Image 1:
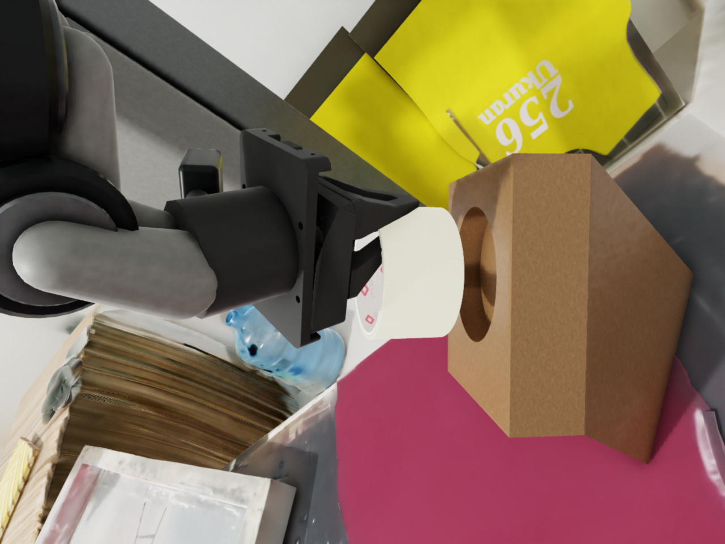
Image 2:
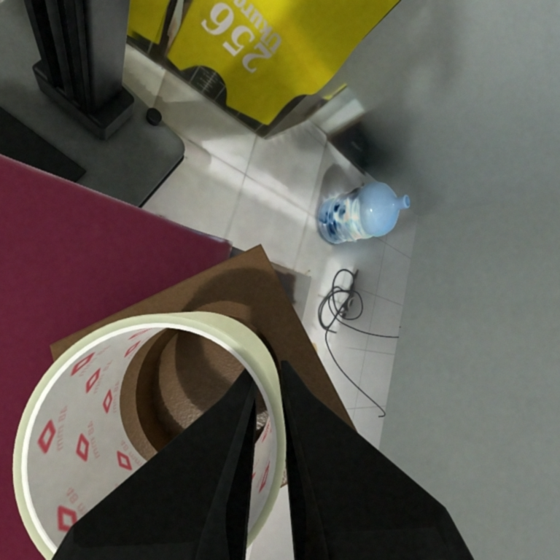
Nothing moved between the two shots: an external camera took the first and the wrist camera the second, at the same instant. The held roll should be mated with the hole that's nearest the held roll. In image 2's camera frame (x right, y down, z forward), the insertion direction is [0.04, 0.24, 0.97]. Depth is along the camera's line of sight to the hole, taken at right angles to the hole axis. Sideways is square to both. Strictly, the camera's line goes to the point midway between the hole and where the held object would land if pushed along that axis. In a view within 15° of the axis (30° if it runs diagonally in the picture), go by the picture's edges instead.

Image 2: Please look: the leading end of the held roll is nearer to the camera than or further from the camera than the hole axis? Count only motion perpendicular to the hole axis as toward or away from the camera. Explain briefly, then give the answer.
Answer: Image 2: leading end at [196, 395], hole at [208, 386]
Image 1: leading end at [437, 272], hole at [473, 274]
Let g be the gap along the axis, d the offset away from image 2's camera, and s the offset downward in image 2
s ≈ 1.2 mm
In image 2 it looks 6.7 mm out along the axis: 0.34 g + 0.94 d - 0.01 s = 6.7
In image 1 it looks 23.1 mm out along the axis: 0.96 g + 0.01 d - 0.29 s = 23.1
Solving: g = 24.4 mm, d = -1.7 mm
Final answer: nearer
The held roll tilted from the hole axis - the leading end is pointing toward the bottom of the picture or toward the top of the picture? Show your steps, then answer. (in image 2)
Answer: Leading end at [196, 395]
30 mm back along its center line: [174, 423]
If it were straight, that would be at [168, 412]
The difference has a component of 12.1 px toward the bottom of the picture
At about 2.68 px/mm, that's 12.1 / 2.68 = 4.5 mm
Its back end leans asin(4.5 / 30) = 9° that way, so its leading end points toward the top of the picture
Final answer: up
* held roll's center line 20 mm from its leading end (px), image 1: [408, 272]
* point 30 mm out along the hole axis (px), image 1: [428, 274]
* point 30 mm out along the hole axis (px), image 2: [188, 397]
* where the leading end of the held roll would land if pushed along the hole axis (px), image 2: [211, 386]
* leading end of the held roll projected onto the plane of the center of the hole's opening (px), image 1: [473, 271]
